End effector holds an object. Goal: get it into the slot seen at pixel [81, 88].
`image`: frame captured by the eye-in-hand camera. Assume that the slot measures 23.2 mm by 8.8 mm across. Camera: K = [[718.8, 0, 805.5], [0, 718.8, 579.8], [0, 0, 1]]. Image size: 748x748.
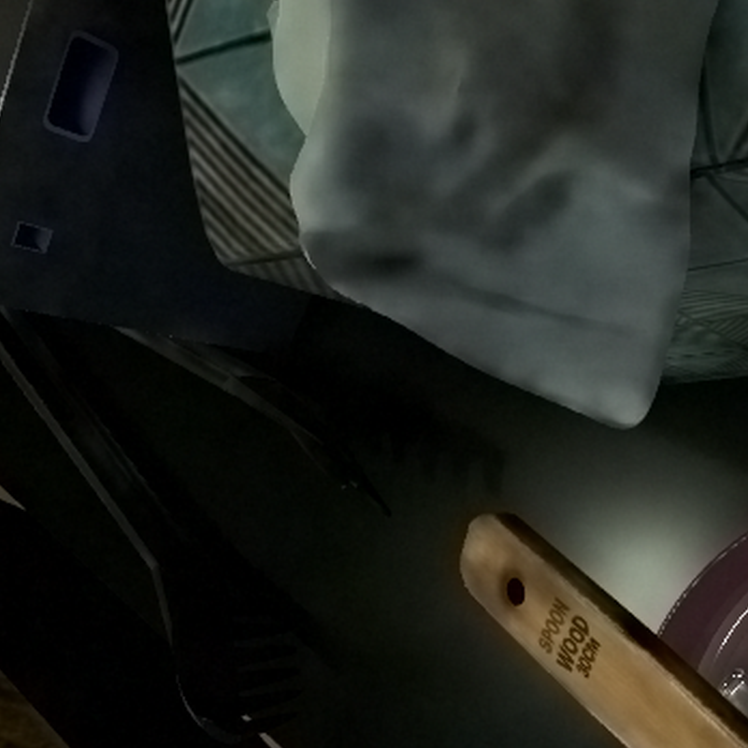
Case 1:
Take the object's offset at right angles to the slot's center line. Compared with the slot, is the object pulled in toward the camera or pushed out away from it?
Pushed out
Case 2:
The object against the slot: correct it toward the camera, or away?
toward the camera
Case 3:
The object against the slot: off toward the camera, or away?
away
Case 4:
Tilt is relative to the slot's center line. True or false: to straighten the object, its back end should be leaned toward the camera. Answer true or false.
false
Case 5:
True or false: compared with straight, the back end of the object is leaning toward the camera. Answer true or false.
true
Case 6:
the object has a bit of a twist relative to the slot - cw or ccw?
ccw
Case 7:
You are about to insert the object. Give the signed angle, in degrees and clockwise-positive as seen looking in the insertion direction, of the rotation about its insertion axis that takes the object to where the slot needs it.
+8.8°
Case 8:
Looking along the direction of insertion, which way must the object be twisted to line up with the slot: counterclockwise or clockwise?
clockwise
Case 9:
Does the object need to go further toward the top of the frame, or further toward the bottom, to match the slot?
Further toward the top
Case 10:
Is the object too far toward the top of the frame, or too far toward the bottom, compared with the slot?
Too far toward the bottom
